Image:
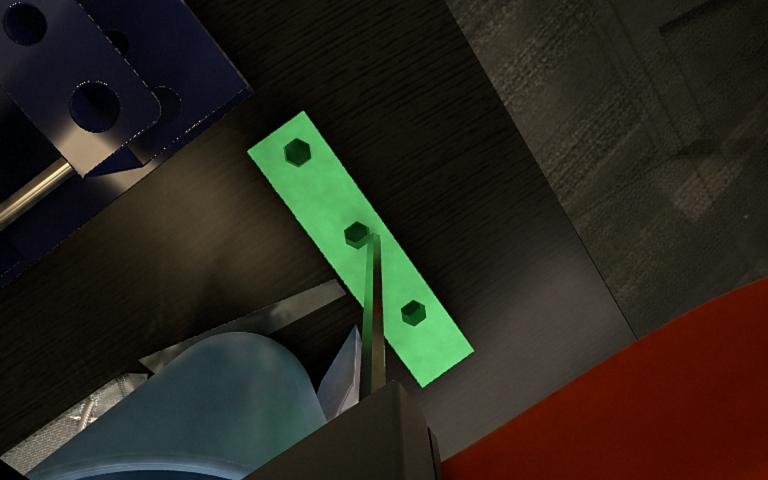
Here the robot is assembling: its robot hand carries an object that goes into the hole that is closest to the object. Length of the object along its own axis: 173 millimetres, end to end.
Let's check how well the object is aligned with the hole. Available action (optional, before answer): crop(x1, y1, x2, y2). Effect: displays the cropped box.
crop(330, 170, 440, 280)
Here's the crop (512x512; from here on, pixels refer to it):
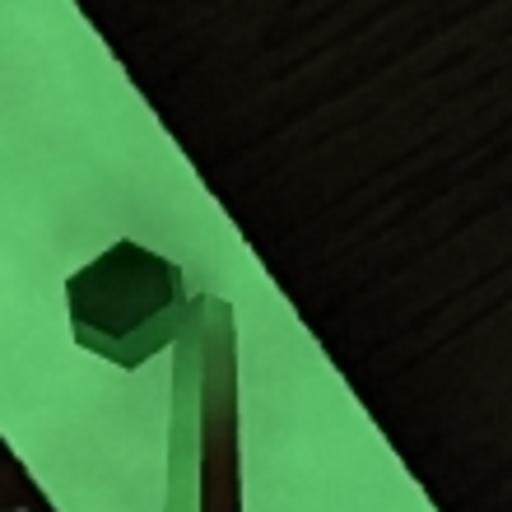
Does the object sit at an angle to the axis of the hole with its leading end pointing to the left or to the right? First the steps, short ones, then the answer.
Leading end at (205, 320)
50 mm back along its center line: (240, 492)
If it were straight, that would be at (298, 471)
The difference has a component of 58.4 px to the left
At about 18.61 px/mm, that's 58.4 / 18.61 = 3.1 mm
Its tail end leans asin(3.1 / 50) = 4° that way, so its leading end points to the right
Answer: Right
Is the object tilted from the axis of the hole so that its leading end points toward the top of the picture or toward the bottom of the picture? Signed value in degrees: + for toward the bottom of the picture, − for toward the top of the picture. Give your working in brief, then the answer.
Leading end at (205, 320)
50 mm back along its center line: (240, 492)
If it were straight, that would be at (298, 471)
The difference has a component of 19.2 px toward the bottom of the picture
At about 18.32 px/mm, that's 19.2 / 18.32 = 1.0 mm
Its tail end leans asin(1.0 / 50) = 1° that way, so its leading end points toward the top of the picture
Answer: -1
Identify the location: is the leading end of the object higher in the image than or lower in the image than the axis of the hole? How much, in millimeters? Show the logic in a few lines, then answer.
Leading end at (205, 320), hole at (127, 304)
Gap along the axis ≈ 0.3 mm
Pushed straight in, it lands at (205, 320)
Its miss has a component of 16.6 px toward the bottom of the picture
Scale that way ≈ 14.14 px/mm
Offset = 16.6 / 14.14 = 1.2 mm
Answer: Lower, 1.2 mm
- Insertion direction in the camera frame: [-0.11, -0.16, 0.98]
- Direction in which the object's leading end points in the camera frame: [-0.05, -0.18, 0.98]
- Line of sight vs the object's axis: 11°
